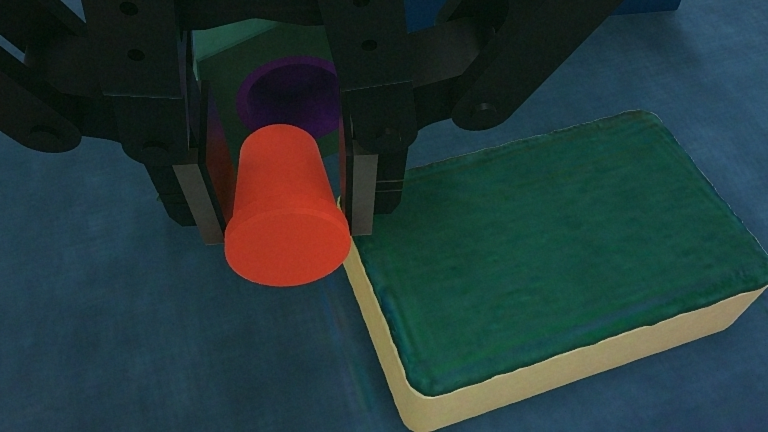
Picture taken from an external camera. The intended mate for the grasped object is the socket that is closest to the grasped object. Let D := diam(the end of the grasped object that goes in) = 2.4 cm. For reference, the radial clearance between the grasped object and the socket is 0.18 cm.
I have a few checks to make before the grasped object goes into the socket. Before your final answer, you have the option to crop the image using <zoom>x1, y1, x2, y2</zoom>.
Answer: <zoom>140, 0, 500, 360</zoom>
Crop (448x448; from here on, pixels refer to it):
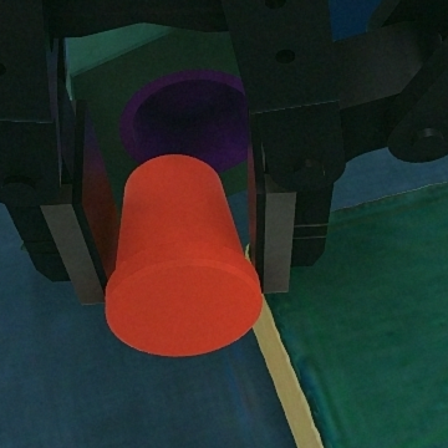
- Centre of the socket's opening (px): [194, 127]
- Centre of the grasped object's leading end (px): [173, 188]
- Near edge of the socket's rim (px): [188, 79]
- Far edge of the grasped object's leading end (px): [179, 221]
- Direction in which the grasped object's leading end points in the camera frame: [-0.17, -0.75, 0.64]
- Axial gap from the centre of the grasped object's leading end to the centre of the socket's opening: 15 mm
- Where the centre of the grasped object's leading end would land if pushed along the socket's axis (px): [166, 137]
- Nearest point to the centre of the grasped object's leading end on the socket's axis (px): [203, 177]
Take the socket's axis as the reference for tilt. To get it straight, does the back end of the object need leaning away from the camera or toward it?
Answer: Away from the camera
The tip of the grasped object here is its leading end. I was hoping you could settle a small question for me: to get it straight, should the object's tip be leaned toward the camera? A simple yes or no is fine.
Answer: Yes
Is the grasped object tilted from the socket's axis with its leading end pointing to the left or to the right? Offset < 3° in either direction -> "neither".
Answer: neither
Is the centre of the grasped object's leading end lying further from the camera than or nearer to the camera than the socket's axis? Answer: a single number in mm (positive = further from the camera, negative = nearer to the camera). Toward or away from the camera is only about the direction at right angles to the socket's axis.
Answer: 2
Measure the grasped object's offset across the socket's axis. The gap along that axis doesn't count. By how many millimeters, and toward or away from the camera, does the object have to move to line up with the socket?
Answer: 2 mm toward the camera.
